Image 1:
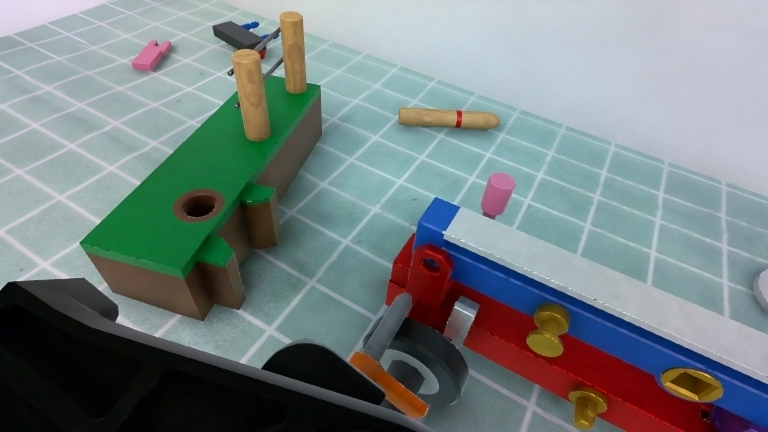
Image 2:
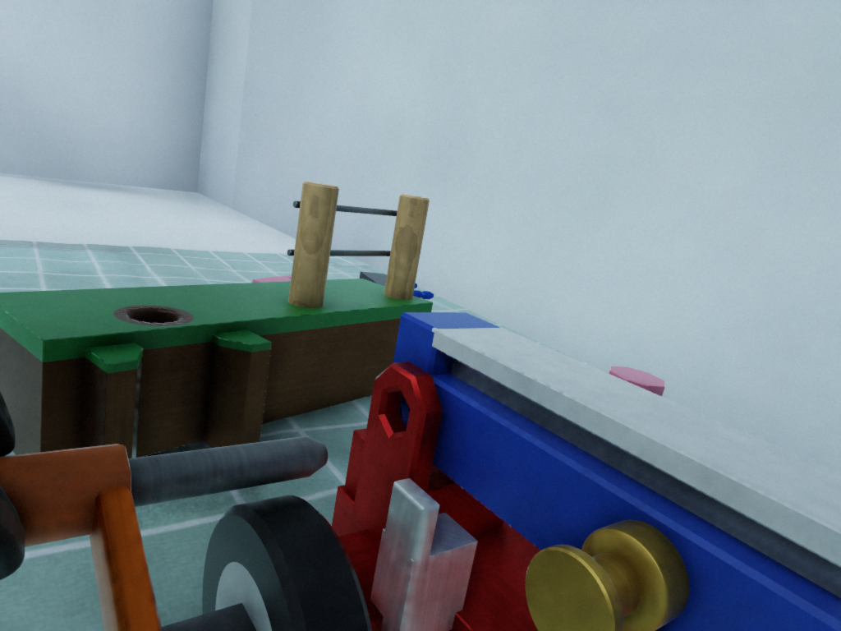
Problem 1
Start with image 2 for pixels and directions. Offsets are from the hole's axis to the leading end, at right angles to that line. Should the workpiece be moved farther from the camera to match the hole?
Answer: No
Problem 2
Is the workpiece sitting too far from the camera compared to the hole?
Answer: Yes
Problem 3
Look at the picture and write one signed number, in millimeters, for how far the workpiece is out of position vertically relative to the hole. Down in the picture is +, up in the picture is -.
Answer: +6.4 mm
